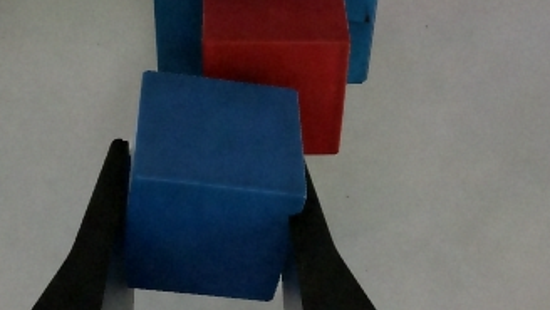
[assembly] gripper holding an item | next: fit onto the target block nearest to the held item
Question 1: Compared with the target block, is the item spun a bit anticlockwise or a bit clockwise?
clockwise

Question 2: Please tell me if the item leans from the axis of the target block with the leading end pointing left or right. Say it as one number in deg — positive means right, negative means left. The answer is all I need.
0

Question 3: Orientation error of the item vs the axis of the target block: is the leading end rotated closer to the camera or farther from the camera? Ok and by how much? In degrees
closer, 1 degree

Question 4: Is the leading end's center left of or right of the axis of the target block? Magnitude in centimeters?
left, 1.32 cm

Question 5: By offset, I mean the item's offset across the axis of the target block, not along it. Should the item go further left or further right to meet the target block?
right

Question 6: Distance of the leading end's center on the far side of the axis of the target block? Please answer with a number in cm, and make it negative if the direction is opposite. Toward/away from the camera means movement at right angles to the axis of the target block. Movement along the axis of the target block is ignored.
+0.11

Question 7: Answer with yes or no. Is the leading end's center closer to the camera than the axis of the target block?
no

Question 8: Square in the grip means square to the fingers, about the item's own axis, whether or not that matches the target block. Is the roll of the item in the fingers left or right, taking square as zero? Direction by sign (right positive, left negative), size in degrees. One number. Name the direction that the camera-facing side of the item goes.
+11

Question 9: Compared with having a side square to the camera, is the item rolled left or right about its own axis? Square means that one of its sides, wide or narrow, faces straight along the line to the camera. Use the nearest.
right

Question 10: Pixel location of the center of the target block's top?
(274, 102)

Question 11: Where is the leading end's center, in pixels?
(209, 135)

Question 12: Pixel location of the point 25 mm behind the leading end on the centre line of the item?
(208, 228)

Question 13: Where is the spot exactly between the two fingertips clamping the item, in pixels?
(212, 159)

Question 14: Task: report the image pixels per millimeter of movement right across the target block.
5.0

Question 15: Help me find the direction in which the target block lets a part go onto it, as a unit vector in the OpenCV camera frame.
[-0.01, -0.69, 0.72]

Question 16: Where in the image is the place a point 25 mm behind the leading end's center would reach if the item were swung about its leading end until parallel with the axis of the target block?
(208, 227)

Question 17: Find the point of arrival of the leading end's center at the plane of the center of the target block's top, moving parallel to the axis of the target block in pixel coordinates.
(209, 108)

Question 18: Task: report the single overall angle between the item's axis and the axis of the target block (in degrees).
1 degree
